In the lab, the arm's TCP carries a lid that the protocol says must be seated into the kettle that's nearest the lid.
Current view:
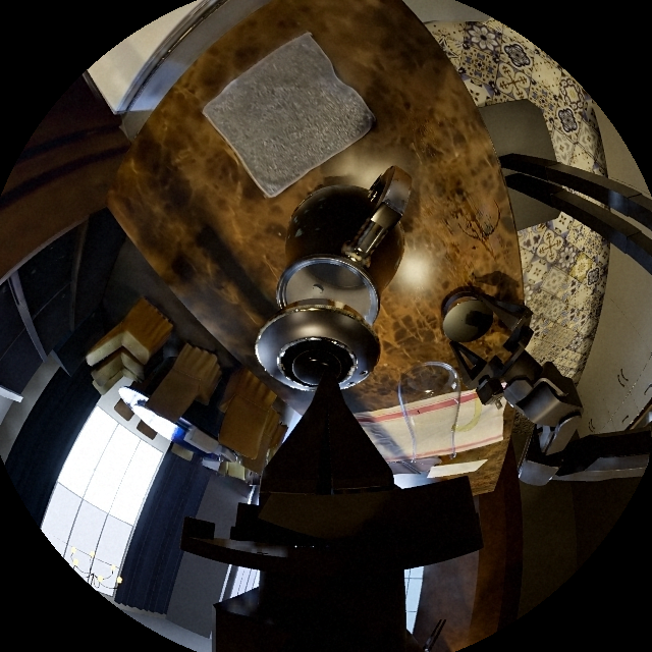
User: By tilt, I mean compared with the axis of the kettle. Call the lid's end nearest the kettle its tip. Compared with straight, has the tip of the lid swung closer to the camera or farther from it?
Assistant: farther
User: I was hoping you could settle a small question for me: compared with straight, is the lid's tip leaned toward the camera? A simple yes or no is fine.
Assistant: No
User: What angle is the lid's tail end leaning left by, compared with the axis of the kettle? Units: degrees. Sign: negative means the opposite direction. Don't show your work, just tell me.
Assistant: -9
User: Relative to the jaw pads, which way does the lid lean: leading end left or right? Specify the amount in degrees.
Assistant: 1° right
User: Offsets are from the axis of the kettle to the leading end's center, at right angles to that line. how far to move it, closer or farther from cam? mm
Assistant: farther, 10 mm
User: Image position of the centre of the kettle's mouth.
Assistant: (326,304)
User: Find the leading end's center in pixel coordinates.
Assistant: (318,340)
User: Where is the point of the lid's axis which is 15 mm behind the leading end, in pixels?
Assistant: (317,357)
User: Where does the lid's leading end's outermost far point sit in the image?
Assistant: (309,371)
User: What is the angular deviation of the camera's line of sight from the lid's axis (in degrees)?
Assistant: 45
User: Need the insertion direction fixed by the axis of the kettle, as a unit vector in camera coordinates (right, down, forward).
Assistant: [0.17, -0.66, 0.73]
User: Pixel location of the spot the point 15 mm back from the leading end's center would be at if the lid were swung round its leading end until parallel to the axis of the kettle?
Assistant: (313,357)
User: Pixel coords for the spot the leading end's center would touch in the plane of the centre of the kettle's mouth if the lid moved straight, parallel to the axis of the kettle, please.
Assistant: (330,296)
